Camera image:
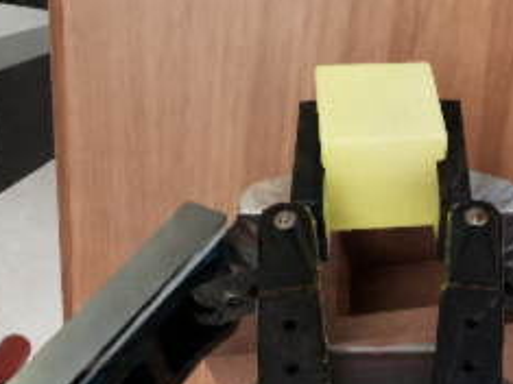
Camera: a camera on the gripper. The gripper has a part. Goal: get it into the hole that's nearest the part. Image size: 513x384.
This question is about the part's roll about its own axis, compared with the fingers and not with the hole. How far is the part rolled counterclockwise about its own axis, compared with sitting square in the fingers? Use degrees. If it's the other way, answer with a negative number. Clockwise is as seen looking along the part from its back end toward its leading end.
5

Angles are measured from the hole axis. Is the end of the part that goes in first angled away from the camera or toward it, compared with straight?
away

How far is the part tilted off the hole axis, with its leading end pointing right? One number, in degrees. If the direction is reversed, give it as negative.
-11

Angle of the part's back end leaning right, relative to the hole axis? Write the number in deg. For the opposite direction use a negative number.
11

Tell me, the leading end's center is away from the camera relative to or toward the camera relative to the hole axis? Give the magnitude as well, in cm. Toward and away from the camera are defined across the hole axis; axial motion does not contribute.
away, 0.7 cm

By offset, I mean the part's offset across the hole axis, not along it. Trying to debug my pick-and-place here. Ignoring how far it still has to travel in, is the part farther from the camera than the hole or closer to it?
Farther

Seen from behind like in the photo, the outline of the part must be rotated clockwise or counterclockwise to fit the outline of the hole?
clockwise

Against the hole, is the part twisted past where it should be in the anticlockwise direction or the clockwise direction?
anticlockwise
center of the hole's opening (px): (392, 265)
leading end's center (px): (378, 188)
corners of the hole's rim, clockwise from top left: (338, 231), (445, 217), (454, 304), (334, 318)
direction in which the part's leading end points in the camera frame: [-0.03, 0.69, 0.72]

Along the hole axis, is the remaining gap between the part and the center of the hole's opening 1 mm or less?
no
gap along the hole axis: 2.2 cm
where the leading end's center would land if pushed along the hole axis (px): (391, 247)
